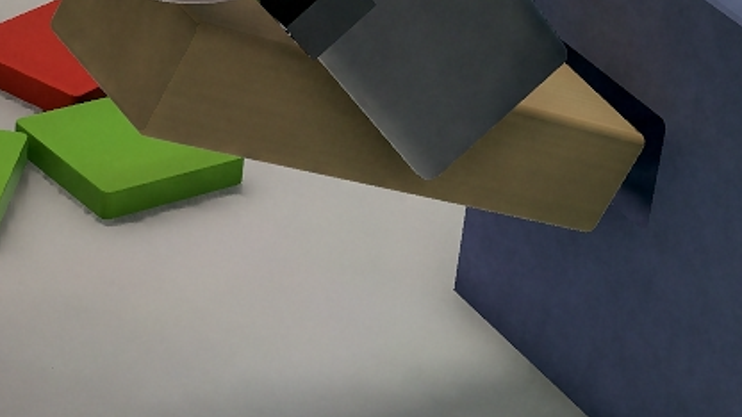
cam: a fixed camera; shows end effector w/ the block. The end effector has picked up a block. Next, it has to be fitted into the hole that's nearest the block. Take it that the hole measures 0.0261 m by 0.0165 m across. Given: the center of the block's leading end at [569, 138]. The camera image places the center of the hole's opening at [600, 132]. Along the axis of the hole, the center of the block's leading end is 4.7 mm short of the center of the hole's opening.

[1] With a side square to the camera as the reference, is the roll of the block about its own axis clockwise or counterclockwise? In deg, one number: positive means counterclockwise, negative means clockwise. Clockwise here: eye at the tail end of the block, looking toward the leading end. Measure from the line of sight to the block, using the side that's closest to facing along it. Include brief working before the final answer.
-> Across its leading end, its midline runs from [542, 185] to [598, 90]
Square to the camera, that would run from [556, 193] to [583, 82]
So it's rolled about 22° clockwise
Answer: -22

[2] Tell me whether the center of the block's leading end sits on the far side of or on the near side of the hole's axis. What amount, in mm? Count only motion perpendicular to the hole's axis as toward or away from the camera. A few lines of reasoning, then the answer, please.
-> Leading end at [569, 138], hole at [600, 132]
Gap along the axis ≈ 4.7 mm
Pushed straight in, it lands at [599, 133]
Its miss has a component of 1.1 px to the far side
Scale that way ≈ 4.24 px/mm
Offset = 1.1 / 4.24 = 0.3 mm
Answer: far side, 0.3 mm

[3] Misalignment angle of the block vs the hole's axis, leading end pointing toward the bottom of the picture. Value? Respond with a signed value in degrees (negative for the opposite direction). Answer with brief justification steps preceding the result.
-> Leading end at [569, 138]
50 mm back along its center line: [285, 67]
If it were straight, that would be at [233, 199]
The difference has a component of 119.6 px toward the top of the picture
At about 8.31 px/mm, that's 119.6 / 8.31 = 14.4 mm
Its tail end leans asin(14.4 / 50) = 17° that way, so its leading end points toward the bottom of the picture
Answer: 17

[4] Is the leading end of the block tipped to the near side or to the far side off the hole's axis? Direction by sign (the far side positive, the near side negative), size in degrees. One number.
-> 15

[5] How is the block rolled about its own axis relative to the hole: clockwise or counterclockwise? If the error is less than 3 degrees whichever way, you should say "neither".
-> clockwise

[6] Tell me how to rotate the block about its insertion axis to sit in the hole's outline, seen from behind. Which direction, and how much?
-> Counterclockwise, 5 degrees

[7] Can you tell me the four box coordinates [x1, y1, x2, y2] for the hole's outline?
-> [537, 34, 667, 233]

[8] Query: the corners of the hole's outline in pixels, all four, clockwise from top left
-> [554, 34], [667, 121], [646, 233], [537, 142]

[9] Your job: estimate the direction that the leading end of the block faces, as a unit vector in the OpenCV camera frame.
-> [0.70, 0.14, 0.70]

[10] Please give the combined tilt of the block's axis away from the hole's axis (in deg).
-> 22 degrees
